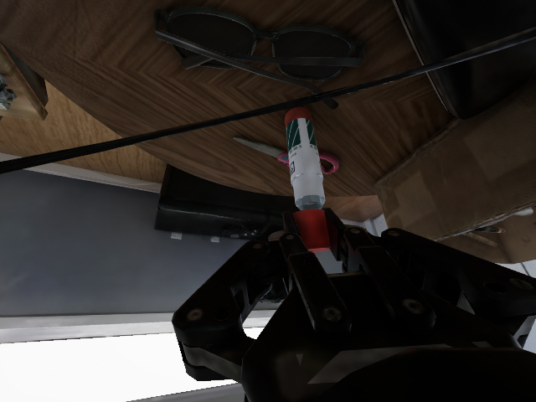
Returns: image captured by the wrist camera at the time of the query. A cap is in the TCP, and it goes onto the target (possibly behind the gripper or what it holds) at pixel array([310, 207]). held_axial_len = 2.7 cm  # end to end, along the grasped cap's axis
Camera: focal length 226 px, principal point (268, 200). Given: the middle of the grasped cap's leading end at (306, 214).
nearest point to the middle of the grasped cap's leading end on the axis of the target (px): (312, 217)
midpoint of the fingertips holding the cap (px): (306, 221)

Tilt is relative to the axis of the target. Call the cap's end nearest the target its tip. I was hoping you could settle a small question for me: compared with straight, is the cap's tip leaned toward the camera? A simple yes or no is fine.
Yes

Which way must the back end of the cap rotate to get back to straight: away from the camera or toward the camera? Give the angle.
Toward the camera, 9°
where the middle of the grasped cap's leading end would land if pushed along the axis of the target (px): (305, 204)

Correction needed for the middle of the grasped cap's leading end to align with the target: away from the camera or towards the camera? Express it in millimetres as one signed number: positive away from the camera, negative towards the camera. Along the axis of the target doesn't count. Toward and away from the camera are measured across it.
5.8

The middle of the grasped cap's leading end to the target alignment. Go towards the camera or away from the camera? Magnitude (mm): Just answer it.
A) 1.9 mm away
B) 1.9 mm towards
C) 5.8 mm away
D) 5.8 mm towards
C
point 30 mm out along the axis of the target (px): (316, 244)
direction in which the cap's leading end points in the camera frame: [-0.09, -0.93, 0.35]
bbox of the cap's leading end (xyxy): [289, 208, 324, 219]
